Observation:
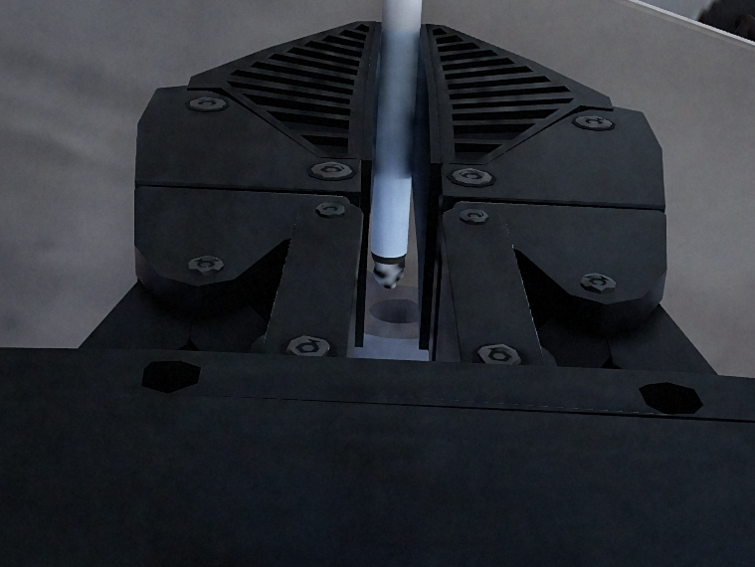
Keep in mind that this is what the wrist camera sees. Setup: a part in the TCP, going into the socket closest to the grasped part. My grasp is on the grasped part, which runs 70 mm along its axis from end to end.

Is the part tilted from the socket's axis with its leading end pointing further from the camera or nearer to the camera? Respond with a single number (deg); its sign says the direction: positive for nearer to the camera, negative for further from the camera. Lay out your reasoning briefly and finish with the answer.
If it were straight, the part would be seen about 67° from end-on
It's seen about 63° from end-on
Its tail end leans 67 - 63 = 4° nearer to the camera, so its leading end points further from the camera
=> -4

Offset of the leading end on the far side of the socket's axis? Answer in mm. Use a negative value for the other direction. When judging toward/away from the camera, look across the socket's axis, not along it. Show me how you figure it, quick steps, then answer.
Leading end at (386, 286), socket at (398, 310)
Gap along the axis ≈ 2.7 mm
Pushed straight in, it lands at (386, 299)
Its miss has a component of 10.0 px further from the camera
Scale that way ≈ 2.26 px/mm
Offset = 10.0 / 2.26 = 4.4 mm
=> 4.4

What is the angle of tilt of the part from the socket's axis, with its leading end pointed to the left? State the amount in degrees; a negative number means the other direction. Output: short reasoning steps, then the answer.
Leading end at (386, 286)
50 mm back along its center line: (401, 20)
If it were straight, that would be at (400, 16)
The difference has a component of 0.8 px to the right
At about 5.85 px/mm, that's 0.8 / 5.85 = 0.1 mm
Its tail end leans asin(0.1 / 50) = 0° that way
=> 0

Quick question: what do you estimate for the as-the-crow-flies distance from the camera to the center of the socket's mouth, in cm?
19.8 cm

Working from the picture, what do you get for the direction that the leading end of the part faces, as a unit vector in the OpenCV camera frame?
[-0.05, 0.95, 0.31]
